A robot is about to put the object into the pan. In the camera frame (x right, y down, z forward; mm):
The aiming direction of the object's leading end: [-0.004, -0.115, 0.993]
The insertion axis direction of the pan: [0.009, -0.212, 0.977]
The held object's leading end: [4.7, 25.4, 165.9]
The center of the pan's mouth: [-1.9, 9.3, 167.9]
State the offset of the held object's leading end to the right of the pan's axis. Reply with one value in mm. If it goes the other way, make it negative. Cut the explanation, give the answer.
6.7
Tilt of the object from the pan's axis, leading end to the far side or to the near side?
Far side
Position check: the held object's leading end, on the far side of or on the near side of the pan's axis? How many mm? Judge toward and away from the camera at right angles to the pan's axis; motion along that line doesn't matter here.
Far side, 15.3 mm
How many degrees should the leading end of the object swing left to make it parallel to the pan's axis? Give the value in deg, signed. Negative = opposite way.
-1
